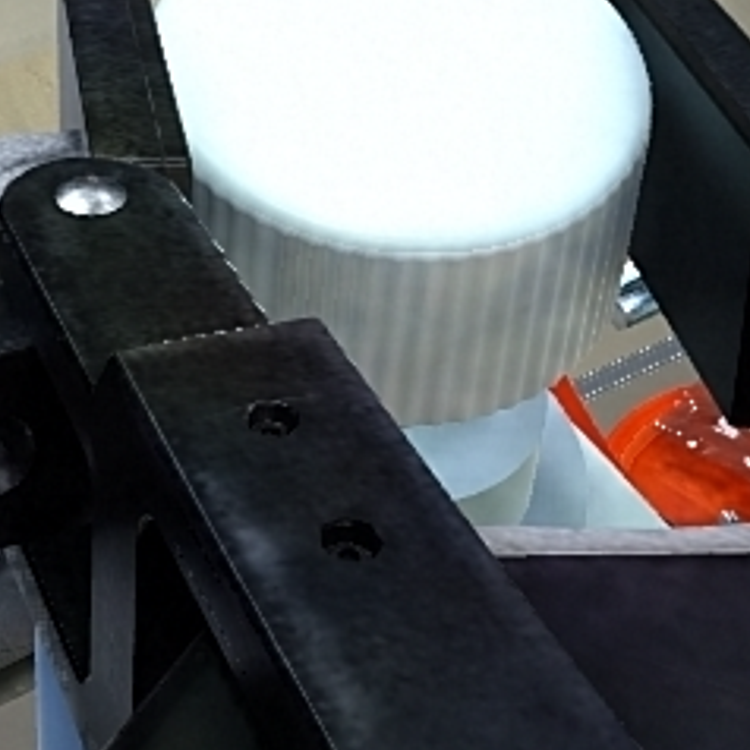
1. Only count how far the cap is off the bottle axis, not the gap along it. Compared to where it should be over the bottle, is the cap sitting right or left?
left
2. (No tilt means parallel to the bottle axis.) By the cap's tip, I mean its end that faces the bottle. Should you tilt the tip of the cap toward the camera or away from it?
toward
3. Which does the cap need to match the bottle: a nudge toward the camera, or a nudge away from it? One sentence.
It needs a nudge away from the camera.
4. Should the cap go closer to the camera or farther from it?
Farther
